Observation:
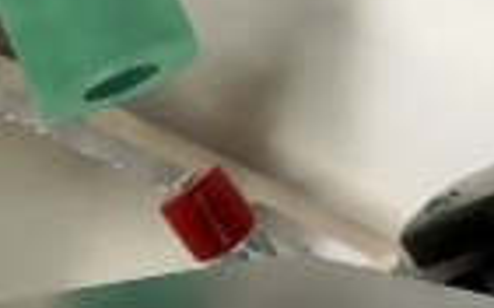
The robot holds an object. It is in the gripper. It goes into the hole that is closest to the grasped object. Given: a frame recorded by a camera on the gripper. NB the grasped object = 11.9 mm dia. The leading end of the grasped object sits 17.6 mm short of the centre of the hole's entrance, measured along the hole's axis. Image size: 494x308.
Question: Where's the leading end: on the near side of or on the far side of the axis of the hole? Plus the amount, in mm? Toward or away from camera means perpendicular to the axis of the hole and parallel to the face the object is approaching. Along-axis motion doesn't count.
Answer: Can't tell exactly from this view: probably between 5.0 mm to the near side and 6.0 mm to the far side. I'd look again from closer, or from another side.

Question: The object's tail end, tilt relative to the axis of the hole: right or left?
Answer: right

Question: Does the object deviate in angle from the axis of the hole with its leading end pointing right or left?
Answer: left

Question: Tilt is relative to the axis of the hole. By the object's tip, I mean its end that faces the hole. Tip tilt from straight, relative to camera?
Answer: 16.6° toward the camera.

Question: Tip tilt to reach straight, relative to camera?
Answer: 16.6° away from the camera.

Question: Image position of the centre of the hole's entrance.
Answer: (121, 82)

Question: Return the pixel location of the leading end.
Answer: (183, 179)

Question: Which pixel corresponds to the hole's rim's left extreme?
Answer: (83, 99)

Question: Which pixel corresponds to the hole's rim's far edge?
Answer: (125, 90)

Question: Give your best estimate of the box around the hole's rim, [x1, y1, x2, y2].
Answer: [83, 64, 159, 101]

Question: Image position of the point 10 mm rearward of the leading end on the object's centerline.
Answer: (222, 231)

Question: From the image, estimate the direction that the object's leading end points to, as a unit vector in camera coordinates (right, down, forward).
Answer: [-0.60, -0.80, 0.00]

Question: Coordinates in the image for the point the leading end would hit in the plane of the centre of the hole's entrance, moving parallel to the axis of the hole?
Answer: (138, 76)

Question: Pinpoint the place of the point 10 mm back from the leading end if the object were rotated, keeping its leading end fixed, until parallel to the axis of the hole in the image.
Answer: (210, 240)
